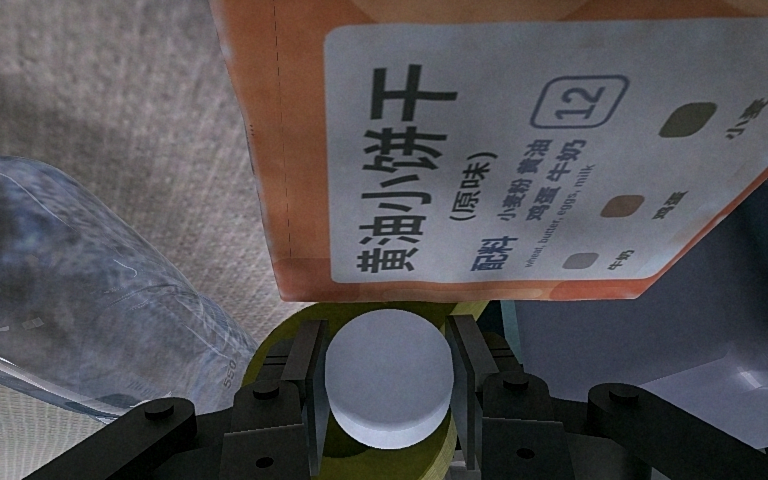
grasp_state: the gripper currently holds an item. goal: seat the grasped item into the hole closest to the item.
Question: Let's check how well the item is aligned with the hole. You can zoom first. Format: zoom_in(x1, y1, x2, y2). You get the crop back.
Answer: zoom_in(190, 120, 550, 480)
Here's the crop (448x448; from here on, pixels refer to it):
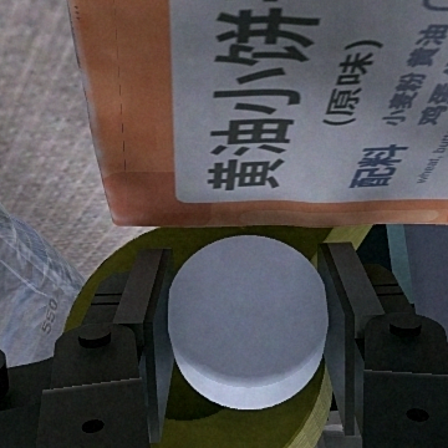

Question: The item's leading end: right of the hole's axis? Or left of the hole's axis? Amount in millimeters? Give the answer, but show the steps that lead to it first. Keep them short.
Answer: Leading end at [248, 335], hole at [188, 345]
Gap along the axis ≈ 13.6 mm
Pushed straight in, it lands at [257, 351]
Its miss has a component of 68.2 px right
Scale that way ≈ 4.34 px/mm
Offset = 68.2 / 4.34 = 15.7 mm
Answer: Right, 15.7 mm

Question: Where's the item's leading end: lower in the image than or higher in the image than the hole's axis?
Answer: Lower

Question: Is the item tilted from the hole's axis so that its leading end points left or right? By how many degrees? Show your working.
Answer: Leading end at [248, 335]
10 mm back along its center line: [247, 314]
If it were straight, that would be at [241, 321]
The difference has a component of 6.5 px right
At about 4.99 px/mm, that's 6.5 / 4.99 = 1.3 mm
Its back end leans asin(1.3 / 10) = 7° that way, so its leading end points left
Answer: Left, 7 deg

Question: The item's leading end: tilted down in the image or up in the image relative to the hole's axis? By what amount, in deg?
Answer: Down, 8 deg

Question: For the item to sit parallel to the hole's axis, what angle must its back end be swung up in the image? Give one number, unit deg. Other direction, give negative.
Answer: -8

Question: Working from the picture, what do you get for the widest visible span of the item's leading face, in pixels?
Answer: 152 px

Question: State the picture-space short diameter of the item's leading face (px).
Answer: 143 px

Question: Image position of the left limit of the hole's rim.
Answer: [119, 347]

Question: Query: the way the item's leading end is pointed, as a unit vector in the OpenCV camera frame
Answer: [0.02, 0.61, 0.79]

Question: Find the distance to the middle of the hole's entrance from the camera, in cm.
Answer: 17.6 cm
